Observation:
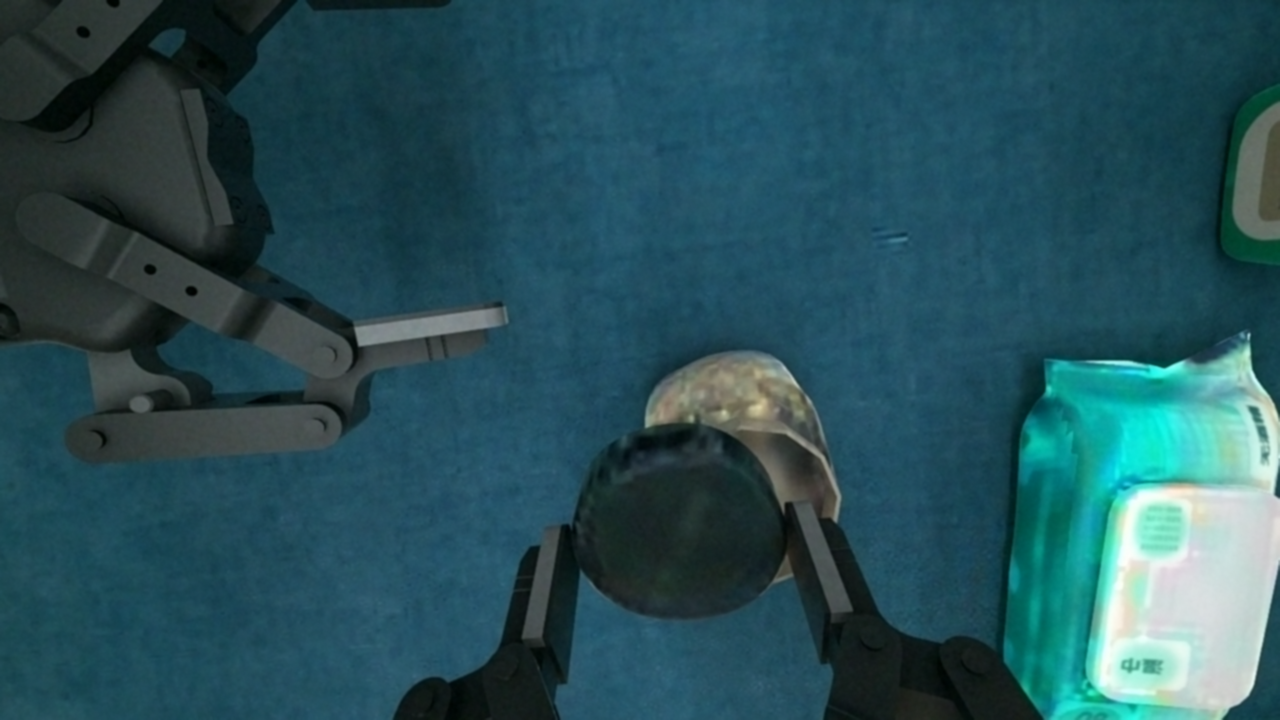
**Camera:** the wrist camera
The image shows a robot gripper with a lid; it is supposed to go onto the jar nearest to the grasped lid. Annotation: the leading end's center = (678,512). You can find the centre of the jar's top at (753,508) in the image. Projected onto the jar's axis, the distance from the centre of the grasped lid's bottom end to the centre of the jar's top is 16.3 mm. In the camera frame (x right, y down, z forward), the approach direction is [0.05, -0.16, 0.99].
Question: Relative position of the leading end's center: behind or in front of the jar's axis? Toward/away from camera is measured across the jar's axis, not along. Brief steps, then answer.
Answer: Leading end at (678,512), jar at (753,508)
Gap along the axis ≈ 16.3 mm
Pushed straight on, it lands at (676,490)
Its miss has a component of 32.9 px toward the viewer
Scale that way ≈ 2.66 px/mm
Offset = 32.9 / 2.66 = 12.4 mm
So: in front
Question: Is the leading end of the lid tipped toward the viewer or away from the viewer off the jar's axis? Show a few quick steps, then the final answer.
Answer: If it were straight, the lid would be seen about 26° from end-on
It's seen about 42° from end-on
Its rear end leans 42 - 26 = 16° away from the viewer, so its leading end points toward the viewer
So: toward
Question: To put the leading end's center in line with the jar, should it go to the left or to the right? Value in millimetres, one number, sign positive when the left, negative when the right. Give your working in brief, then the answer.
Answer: Leading end at (678,512), jar at (753,508)
Gap along the axis ≈ 16.3 mm
Pushed straight on, it lands at (676,490)
Its miss has a component of 70.1 px to the left
Scale that way ≈ 2.82 px/mm
Offset = 70.1 / 2.82 = 24.9 mm
So: -24.9
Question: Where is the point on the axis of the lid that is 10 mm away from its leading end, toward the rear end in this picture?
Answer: (680,534)
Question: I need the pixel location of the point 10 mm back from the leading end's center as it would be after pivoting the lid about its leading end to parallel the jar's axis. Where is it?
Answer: (679,527)
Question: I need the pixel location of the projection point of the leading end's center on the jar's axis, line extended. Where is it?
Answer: (762,531)
